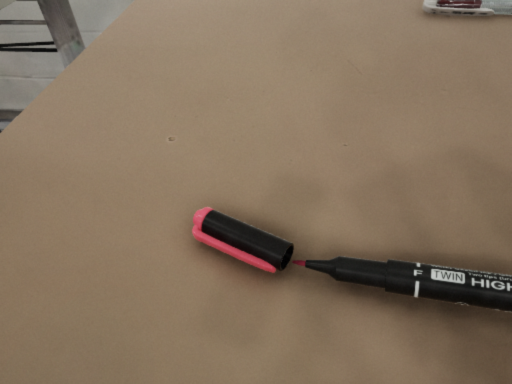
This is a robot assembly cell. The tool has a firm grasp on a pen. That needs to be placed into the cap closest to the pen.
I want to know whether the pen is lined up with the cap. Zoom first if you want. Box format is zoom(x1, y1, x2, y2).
zoom(250, 220, 380, 350)
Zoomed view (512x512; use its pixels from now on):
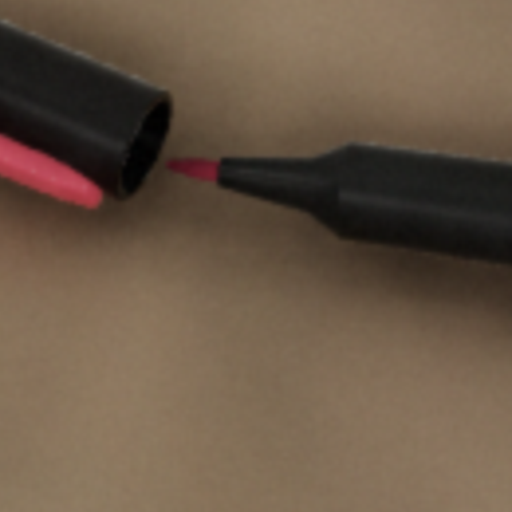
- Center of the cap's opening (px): [145, 146]
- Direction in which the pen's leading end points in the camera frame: [-0.93, -0.08, 0.36]
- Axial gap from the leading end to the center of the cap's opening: 0.0017 m
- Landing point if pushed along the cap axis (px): [148, 156]
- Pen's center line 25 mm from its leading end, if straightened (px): [438, 288]

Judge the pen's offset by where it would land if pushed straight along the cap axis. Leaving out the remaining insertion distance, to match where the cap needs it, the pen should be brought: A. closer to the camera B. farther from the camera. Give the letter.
A

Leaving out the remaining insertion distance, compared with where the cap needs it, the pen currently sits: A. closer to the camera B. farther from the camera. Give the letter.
B

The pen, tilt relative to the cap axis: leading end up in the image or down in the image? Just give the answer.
Down

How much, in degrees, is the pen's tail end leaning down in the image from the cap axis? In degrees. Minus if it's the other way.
-15.7

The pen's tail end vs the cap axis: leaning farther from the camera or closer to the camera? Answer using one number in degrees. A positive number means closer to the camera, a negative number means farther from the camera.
0.0
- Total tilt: 15.7°
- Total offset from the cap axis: 0.0021 m
